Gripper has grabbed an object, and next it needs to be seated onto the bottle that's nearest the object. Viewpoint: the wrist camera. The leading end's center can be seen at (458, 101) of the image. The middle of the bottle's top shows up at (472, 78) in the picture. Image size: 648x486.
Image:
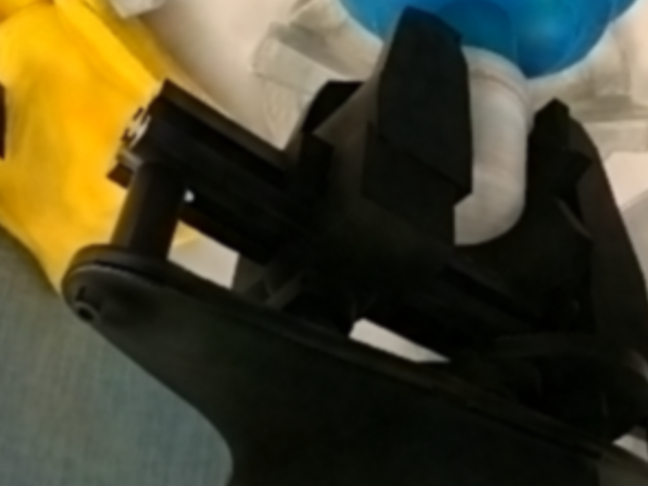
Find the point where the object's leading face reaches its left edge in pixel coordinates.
(385, 103)

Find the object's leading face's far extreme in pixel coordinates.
(459, 153)

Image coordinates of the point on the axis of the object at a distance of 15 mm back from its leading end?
(460, 165)

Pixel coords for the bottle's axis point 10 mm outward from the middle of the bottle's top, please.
(473, 121)

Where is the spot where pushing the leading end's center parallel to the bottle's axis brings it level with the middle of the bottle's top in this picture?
(458, 94)

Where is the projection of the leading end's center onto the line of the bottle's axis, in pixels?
(472, 85)

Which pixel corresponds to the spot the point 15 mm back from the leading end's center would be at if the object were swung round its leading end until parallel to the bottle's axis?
(458, 168)

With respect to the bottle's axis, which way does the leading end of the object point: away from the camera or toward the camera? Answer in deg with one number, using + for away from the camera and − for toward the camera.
3

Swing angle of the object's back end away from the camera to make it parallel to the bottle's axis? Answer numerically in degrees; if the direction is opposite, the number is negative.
3

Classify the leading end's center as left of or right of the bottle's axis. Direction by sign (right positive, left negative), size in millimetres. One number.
-2.4

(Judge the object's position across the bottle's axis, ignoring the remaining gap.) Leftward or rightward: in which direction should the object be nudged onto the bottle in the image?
Rightward

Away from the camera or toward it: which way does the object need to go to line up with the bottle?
toward

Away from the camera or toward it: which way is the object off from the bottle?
away

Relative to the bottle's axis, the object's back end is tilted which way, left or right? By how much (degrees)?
1° right

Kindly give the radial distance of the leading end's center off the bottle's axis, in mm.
4.4
